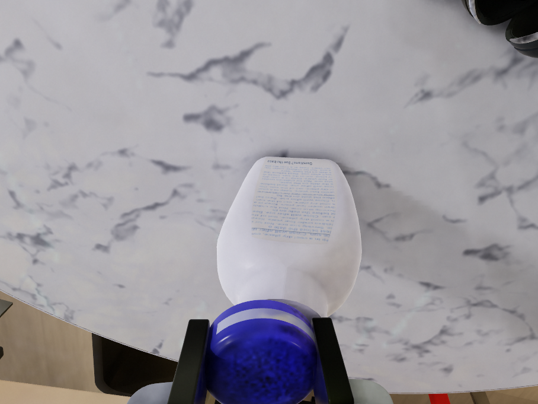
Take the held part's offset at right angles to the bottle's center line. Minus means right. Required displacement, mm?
-7 mm
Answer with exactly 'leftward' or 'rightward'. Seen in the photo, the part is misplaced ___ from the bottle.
leftward
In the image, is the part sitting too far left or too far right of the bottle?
Left
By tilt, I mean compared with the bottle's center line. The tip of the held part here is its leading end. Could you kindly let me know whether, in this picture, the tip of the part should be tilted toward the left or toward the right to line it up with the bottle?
The tip should be tilted toward the right.
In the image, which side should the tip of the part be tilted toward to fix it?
Right
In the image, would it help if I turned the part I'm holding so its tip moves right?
Yes
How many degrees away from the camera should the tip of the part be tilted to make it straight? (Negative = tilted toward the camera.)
-7°
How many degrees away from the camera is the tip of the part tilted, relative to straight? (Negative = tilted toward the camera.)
7°
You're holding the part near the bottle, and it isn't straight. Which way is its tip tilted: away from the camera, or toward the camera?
away
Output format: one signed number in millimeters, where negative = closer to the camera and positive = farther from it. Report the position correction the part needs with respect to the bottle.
-1
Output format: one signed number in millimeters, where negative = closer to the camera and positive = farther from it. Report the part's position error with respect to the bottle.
1
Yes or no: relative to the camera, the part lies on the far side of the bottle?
Yes
